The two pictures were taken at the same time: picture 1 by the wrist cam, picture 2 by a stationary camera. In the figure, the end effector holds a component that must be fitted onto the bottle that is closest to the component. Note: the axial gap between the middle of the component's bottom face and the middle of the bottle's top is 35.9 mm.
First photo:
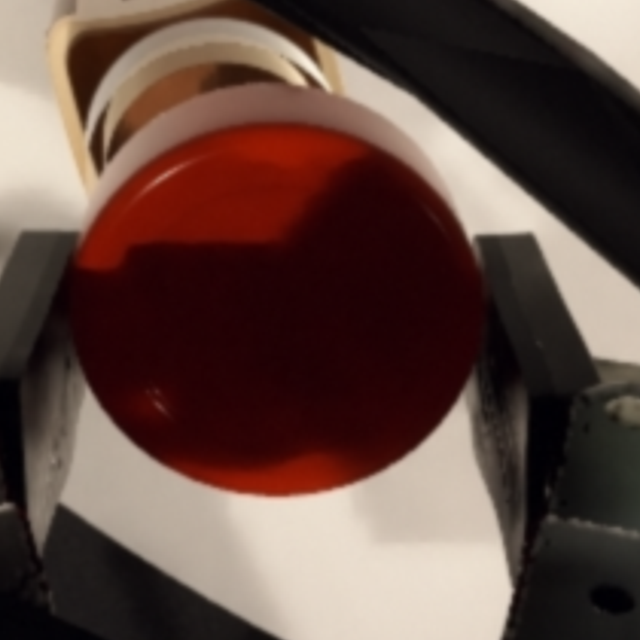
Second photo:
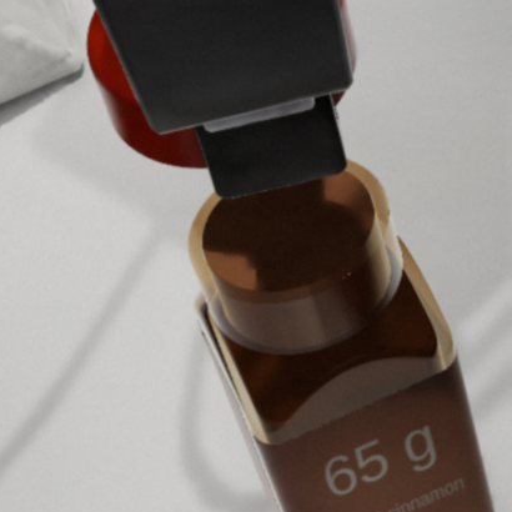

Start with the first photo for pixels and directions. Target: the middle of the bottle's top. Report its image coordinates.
[222, 177]
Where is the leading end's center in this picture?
[271, 267]
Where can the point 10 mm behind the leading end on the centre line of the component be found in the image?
[273, 304]
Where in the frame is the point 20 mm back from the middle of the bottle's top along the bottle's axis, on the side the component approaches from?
[233, 230]
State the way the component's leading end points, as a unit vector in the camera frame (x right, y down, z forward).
[0.01, -0.37, 0.93]
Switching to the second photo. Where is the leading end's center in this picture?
[229, 73]
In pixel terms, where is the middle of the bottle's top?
[286, 224]
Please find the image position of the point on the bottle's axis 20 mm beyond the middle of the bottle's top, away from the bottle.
[262, 147]
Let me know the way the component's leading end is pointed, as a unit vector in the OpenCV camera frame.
[0.31, 0.61, 0.73]
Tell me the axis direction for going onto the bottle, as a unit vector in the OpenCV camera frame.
[0.33, 0.67, 0.67]
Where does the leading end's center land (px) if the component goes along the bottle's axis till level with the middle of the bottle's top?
[275, 215]
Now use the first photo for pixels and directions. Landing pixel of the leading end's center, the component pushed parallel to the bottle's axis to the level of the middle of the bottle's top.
[244, 165]
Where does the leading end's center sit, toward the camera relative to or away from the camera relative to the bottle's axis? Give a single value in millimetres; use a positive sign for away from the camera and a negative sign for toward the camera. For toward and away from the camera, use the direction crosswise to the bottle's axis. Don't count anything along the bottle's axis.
-1.0
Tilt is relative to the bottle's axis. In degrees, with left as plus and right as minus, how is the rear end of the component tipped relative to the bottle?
+4.6°
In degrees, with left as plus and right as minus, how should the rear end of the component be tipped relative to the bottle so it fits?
-4.6°
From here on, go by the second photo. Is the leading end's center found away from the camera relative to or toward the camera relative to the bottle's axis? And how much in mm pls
3.3 mm away
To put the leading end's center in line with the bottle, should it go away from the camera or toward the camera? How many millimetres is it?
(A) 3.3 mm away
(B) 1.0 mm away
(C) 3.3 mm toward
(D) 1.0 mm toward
C
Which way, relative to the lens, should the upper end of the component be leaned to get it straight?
Away from the lens
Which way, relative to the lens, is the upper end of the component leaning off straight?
Toward the lens
